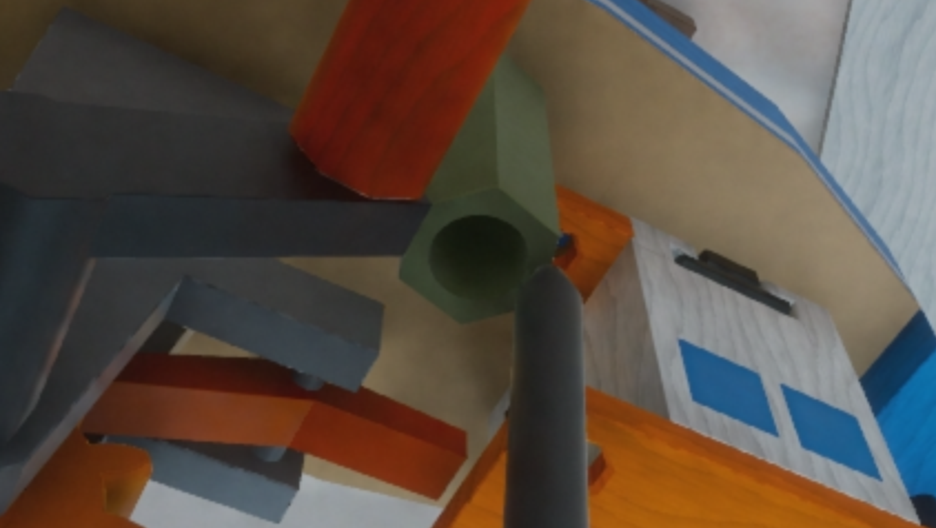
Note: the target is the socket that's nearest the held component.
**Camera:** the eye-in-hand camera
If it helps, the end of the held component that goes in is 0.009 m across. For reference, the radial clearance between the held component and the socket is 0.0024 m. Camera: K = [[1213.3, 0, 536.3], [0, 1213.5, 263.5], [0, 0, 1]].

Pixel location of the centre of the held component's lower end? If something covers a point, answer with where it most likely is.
[549, 276]
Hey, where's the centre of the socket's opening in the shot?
[478, 258]
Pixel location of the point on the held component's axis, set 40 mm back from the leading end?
[546, 472]
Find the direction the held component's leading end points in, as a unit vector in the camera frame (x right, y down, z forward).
[0.02, -0.53, 0.85]
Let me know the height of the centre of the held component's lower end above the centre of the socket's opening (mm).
2 mm
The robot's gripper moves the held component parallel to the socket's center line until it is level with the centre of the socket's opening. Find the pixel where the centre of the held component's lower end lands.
[548, 269]
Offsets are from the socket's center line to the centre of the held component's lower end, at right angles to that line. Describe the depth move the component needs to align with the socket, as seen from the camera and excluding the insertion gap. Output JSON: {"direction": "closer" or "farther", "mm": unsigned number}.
{"direction": "closer", "mm": 2}
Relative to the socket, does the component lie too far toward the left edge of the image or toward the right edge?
It lies too far toward the right edge.
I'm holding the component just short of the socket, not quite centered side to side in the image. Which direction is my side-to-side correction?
Leftward.
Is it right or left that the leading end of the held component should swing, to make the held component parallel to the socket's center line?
left
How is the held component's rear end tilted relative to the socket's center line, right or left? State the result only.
left
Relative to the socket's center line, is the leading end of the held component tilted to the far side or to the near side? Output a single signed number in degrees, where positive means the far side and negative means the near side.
+1
